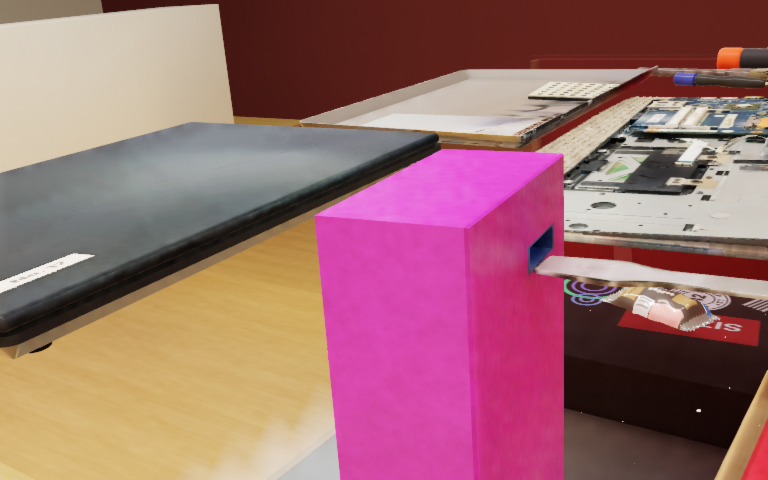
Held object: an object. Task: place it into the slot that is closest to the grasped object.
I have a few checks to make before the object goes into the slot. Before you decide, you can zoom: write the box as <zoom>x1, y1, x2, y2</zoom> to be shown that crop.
<zoom>468, 70, 768, 370</zoom>
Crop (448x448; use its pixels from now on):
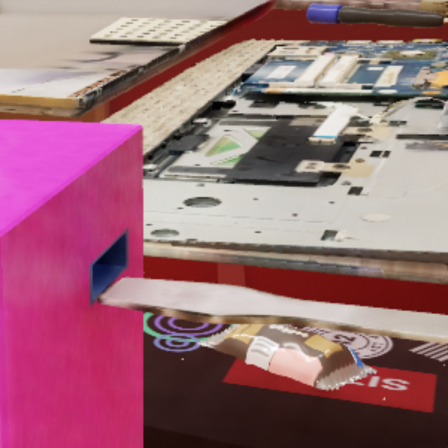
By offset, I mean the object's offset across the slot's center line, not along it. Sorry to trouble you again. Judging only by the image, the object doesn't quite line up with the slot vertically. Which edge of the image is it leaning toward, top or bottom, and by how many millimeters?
Bottom, 4 mm
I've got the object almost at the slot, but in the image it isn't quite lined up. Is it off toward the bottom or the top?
bottom
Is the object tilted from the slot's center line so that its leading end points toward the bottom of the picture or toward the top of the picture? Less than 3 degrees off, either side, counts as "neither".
neither
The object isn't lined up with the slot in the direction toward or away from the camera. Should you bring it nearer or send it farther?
Farther
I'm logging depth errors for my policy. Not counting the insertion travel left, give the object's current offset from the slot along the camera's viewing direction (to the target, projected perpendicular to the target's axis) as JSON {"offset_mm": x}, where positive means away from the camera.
{"offset_mm": -10}
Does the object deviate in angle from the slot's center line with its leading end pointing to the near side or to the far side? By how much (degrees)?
0 degrees
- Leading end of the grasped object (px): (104, 289)
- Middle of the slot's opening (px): (110, 265)
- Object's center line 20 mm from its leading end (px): (246, 305)
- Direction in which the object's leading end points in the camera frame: [-0.89, -0.10, 0.45]
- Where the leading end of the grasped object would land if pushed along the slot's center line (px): (87, 287)
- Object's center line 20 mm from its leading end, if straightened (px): (246, 303)
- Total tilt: 1 degree
